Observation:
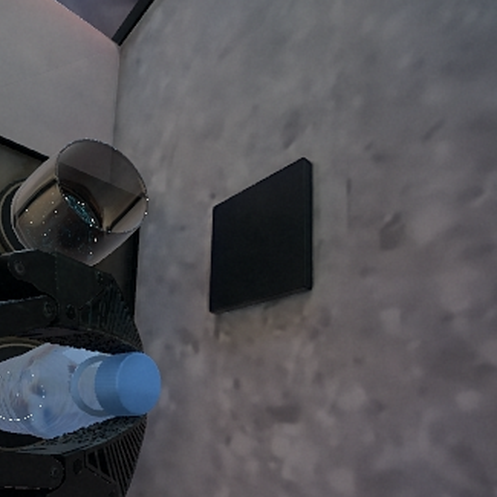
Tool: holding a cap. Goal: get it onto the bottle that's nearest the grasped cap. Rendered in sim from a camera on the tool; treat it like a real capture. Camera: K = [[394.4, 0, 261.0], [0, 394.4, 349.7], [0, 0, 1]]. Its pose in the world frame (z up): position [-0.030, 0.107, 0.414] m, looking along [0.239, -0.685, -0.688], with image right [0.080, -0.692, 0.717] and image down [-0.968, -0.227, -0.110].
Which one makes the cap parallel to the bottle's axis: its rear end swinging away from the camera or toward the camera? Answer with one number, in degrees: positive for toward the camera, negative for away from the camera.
17

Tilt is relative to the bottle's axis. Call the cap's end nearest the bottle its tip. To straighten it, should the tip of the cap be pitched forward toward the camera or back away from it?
The tip should be pitched back away from the camera.

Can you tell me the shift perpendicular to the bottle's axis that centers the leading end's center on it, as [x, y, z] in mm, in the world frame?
[0.4, 0.5, 0.0]

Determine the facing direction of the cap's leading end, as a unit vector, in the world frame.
[-0.06, 0.29, -0.95]

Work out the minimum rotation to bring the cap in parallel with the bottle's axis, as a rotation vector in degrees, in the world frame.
[-17, -4, 0]
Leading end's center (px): (119, 385)
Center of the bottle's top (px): (112, 384)
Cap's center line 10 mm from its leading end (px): (134, 383)
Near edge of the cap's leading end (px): (94, 388)
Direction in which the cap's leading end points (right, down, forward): [-0.89, 0.10, 0.44]
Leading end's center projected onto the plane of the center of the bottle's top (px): (112, 385)
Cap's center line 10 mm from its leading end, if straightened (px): (129, 384)
